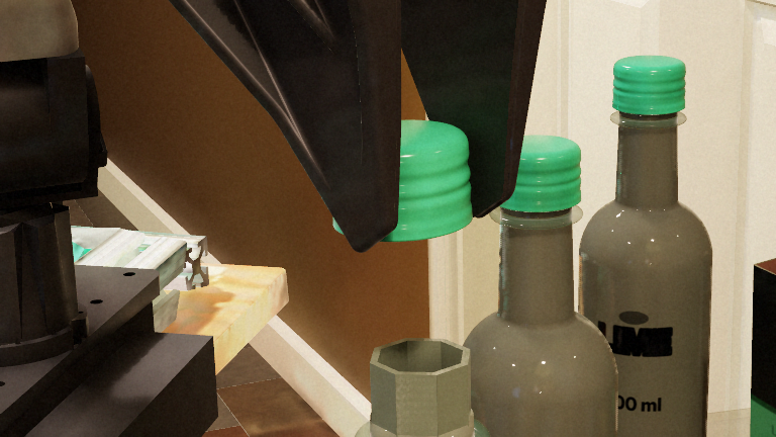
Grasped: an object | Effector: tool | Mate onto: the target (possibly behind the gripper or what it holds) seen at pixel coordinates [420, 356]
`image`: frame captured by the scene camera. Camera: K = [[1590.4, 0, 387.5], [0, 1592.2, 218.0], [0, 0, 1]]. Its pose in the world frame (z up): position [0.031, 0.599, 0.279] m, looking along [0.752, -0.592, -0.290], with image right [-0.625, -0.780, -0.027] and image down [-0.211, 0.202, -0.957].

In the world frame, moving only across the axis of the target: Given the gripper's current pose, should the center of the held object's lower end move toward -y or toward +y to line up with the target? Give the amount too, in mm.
-y, 7.2 mm
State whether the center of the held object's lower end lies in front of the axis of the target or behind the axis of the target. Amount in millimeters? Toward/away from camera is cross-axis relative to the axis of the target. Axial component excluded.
In front, 8.1 mm
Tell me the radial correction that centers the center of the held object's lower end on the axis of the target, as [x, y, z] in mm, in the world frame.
[4.6, -7.2, 0.0]
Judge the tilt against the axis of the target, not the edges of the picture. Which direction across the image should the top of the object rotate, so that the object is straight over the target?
Right
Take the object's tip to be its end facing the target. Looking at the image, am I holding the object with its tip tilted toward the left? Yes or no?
No
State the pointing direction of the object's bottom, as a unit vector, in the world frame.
[-0.02, -0.02, -1.00]
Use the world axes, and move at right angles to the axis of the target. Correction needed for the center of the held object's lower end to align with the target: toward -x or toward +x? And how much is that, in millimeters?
+x, 4.6 mm
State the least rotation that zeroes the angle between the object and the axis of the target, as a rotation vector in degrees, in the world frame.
[1, -1, 0]
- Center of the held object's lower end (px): (402, 221)
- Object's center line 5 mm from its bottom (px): (401, 195)
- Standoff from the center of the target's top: 29.8 mm
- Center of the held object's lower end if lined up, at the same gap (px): (417, 208)
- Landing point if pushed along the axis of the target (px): (406, 372)
